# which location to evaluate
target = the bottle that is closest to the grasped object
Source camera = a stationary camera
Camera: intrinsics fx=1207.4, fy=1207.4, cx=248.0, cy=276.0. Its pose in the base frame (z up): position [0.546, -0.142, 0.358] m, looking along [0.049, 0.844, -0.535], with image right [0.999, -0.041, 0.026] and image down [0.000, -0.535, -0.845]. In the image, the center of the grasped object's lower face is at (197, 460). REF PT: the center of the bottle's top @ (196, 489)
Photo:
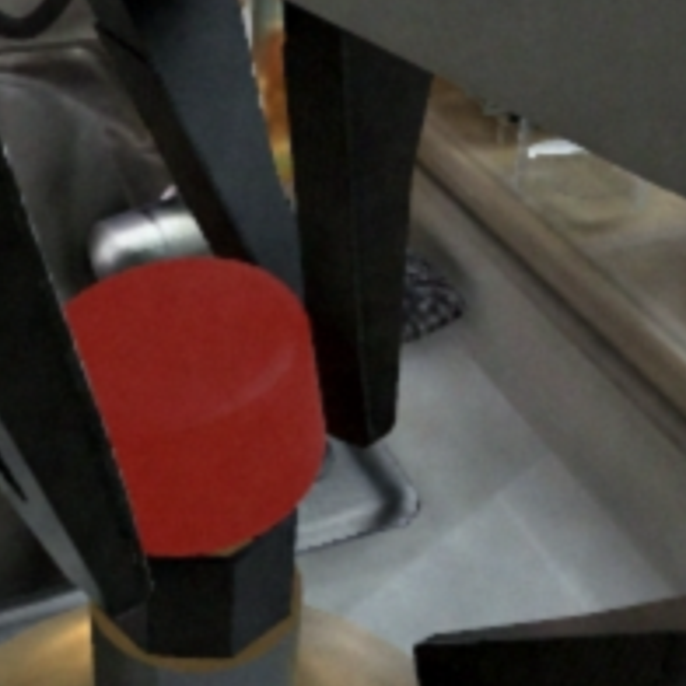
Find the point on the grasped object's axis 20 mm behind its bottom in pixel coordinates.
(166, 333)
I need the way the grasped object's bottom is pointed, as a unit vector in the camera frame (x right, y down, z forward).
[0.15, 0.80, 0.58]
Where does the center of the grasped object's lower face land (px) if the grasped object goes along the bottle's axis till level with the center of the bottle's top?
(197, 488)
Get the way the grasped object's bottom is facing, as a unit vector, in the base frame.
[0.17, 0.06, -0.98]
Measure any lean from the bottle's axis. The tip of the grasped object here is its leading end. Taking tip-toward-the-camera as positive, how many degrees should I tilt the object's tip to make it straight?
4 degrees
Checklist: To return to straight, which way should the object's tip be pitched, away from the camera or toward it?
The tip should be pitched 4° toward the camera.
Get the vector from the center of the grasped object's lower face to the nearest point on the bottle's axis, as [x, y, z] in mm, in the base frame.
[-0.1, 0.0, 0.0]
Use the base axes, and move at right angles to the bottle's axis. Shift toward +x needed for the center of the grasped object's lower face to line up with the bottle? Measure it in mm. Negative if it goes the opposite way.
-0.1
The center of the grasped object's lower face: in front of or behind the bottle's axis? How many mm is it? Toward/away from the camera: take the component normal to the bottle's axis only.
0.0 mm
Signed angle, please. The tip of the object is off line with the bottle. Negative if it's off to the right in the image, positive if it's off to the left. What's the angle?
-10°
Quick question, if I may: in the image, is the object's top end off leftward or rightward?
It is off 10° leftward.
